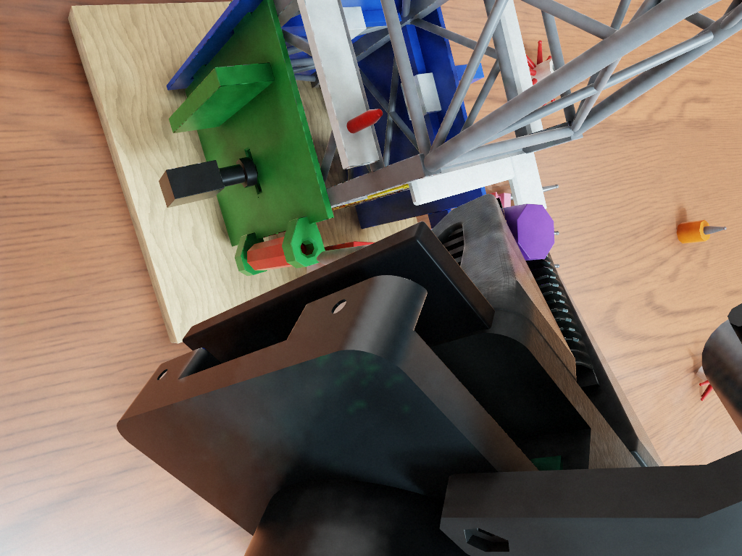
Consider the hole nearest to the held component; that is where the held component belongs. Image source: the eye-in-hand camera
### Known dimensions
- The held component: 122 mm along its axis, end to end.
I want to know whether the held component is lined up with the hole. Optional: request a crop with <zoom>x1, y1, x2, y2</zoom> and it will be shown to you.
<zoom>280, 190, 380, 290</zoom>
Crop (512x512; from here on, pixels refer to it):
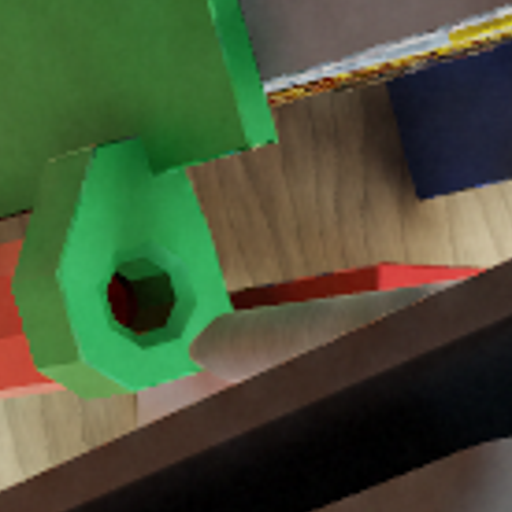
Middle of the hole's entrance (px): (147, 294)
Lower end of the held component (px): (198, 351)
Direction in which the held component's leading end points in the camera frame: [-0.56, 0.03, 0.83]
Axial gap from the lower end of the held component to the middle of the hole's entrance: 7.8 mm
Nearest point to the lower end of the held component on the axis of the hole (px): (189, 285)
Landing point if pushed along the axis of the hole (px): (157, 358)
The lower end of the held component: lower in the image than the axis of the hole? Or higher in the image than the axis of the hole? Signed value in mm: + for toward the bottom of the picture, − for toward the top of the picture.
5.8
